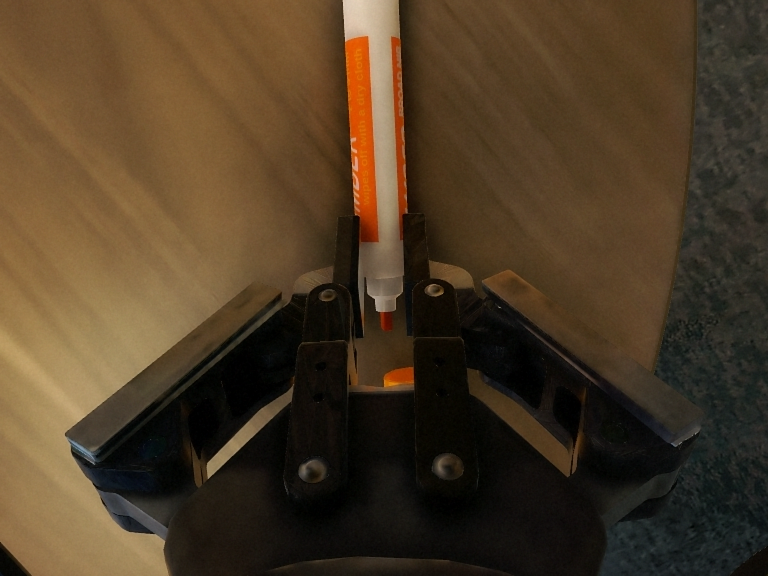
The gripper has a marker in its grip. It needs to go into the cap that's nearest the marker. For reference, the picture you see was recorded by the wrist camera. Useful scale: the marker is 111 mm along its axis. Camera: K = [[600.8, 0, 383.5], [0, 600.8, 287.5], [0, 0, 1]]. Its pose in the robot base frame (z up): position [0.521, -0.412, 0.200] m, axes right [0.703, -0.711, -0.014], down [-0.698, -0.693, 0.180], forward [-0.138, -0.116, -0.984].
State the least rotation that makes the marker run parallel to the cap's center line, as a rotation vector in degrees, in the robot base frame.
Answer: [0, 0, 5]
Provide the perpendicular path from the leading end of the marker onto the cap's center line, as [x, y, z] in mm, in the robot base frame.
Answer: [3.6, -2.8, 1.9]
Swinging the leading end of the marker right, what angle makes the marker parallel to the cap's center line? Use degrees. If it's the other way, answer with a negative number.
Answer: 5
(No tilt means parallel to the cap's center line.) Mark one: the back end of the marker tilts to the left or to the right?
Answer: right
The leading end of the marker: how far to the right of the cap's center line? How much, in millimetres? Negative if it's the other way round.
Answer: -4.5
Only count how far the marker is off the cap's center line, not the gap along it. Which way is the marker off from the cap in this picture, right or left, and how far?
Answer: Left, 4.5 mm
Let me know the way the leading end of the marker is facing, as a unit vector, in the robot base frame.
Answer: [-0.68, -0.74, 0.00]
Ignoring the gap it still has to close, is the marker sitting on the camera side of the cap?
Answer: No
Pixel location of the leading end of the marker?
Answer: (386, 329)
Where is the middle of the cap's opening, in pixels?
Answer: (406, 374)
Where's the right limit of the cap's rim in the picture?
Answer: (424, 372)
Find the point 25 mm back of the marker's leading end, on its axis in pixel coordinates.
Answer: (383, 257)
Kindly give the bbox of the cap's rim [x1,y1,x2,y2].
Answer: [387, 368, 424, 381]
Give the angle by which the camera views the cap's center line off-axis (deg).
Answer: 71
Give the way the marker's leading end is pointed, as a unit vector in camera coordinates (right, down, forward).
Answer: [0.05, 0.98, 0.18]
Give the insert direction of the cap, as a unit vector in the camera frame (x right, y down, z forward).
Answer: [0.13, 0.98, 0.18]
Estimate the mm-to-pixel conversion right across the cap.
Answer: 2.9
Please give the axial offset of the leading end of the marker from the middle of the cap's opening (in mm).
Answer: 16.2
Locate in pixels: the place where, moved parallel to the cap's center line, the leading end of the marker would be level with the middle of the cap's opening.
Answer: (392, 374)
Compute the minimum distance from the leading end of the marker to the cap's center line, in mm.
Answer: 5.0
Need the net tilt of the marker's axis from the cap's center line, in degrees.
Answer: 5
